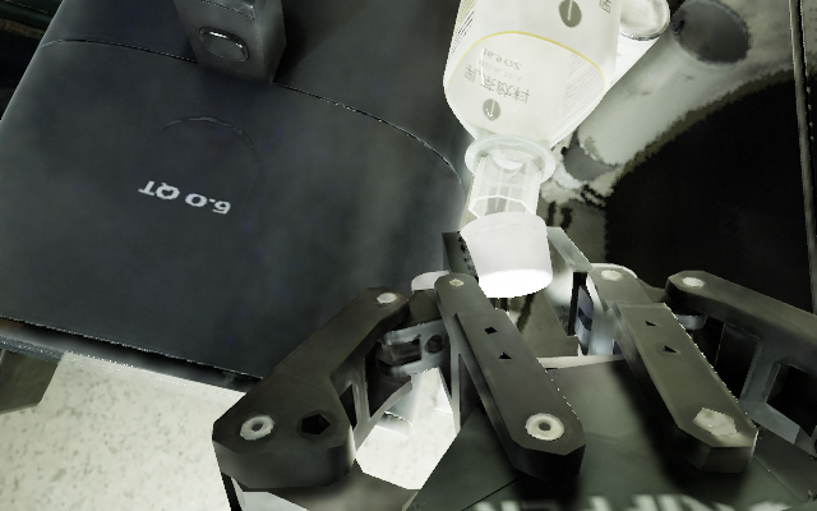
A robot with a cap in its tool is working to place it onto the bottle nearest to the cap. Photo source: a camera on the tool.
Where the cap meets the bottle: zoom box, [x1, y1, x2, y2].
[420, 180, 570, 330]
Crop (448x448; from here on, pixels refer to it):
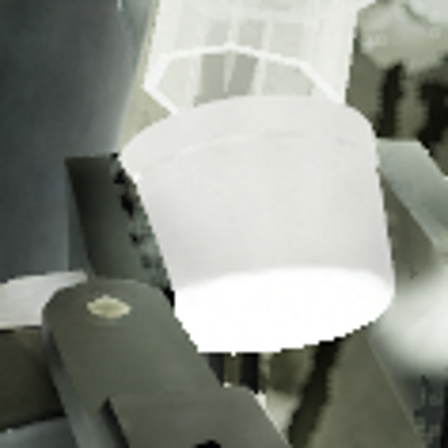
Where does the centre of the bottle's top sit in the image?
(241, 94)
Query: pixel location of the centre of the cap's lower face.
(243, 153)
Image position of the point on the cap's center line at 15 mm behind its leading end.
(259, 275)
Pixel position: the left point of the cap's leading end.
(117, 164)
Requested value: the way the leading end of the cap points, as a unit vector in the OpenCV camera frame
[-0.04, -0.92, 0.39]
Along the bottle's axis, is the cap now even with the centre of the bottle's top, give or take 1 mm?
No
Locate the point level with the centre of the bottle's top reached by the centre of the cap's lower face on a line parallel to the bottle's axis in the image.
(254, 86)
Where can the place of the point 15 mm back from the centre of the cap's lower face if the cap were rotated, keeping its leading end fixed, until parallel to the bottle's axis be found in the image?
(223, 274)
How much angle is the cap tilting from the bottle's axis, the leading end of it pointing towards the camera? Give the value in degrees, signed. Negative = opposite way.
-0.8
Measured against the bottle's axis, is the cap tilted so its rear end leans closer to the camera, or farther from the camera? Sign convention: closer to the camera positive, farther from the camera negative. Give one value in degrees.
0.8
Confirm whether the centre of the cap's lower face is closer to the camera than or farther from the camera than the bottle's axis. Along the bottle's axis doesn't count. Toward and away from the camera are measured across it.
Closer
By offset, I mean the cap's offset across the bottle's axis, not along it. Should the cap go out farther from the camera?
Yes
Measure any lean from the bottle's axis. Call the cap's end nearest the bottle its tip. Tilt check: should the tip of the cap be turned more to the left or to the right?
right
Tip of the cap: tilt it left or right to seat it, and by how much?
Right by 15.2°
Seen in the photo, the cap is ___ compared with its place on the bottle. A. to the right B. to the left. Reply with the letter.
A
